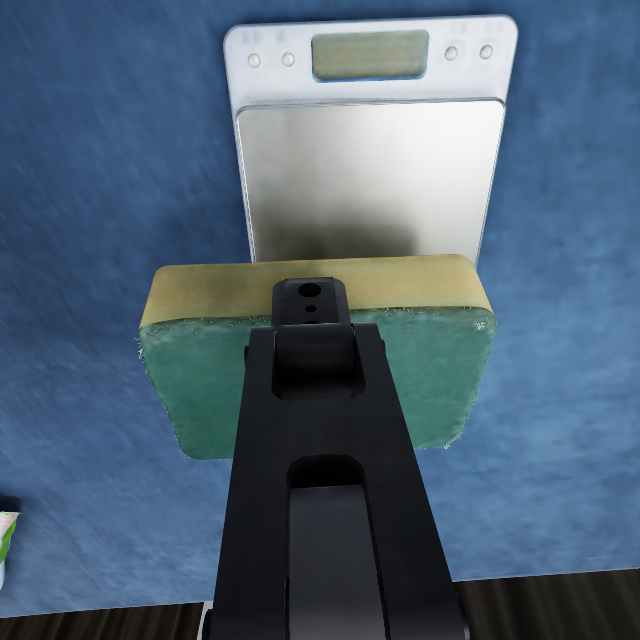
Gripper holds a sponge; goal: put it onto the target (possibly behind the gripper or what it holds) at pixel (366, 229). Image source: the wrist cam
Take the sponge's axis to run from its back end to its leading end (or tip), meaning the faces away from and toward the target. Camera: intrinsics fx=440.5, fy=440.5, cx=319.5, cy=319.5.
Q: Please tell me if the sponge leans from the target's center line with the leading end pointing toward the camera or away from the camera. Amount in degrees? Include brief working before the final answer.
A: Leading end at [318, 336]
10 mm back along its center line: [320, 354]
If it were straight, that would be at [318, 352]
The difference has a component of 2.2 px away from the camera
At about 2.15 px/mm, that's 2.2 / 2.15 = 1.0 mm
Its back end leans asin(1.0 / 10) = 6° that way, so its leading end points toward the camera
=> toward, 6 degrees
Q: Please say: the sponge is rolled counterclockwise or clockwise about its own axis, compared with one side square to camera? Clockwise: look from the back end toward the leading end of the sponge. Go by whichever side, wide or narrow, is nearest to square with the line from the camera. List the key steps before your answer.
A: Across its leading end, its midline runs from [174, 343] to [459, 329]
Square to the camera, that would run from [176, 347] to [461, 325]
So it's rolled about 3° clockwise
=> clockwise
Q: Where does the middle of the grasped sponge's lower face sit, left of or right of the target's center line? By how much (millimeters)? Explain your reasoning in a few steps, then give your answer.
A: Leading end at [318, 336], target at [366, 229]
Gap along the axis ≈ 39.7 mm
Pushed straight on, it lands at [319, 284]
Its miss has a component of 50.4 px left
Scale that way ≈ 2.28 px/mm
Offset = 50.4 / 2.28 = 22.1 mm
=> left, 22.1 mm
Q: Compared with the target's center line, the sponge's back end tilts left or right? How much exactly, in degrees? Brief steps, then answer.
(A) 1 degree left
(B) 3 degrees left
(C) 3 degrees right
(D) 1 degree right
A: Leading end at [318, 336]
10 mm back along its center line: [320, 354]
If it were straight, that would be at [318, 352]
The difference has a component of 1.5 px right
At about 2.74 px/mm, that's 1.5 / 2.74 = 0.5 mm
Its back end leans asin(0.5 / 10) = 3° that way, so its leading end points left
=> C
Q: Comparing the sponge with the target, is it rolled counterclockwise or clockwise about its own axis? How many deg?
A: clockwise, 1 degree
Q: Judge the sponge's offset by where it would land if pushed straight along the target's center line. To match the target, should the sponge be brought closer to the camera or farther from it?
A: Closer
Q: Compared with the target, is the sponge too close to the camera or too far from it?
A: Too far
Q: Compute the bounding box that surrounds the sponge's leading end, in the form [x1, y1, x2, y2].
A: [150, 251, 479, 402]
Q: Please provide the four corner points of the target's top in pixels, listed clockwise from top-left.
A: [231, 106], [511, 96], [467, 322], [260, 326]
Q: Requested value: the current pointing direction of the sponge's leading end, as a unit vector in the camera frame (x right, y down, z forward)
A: [-0.05, -0.64, 0.77]
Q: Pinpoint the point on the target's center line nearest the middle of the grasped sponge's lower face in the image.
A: [375, 274]
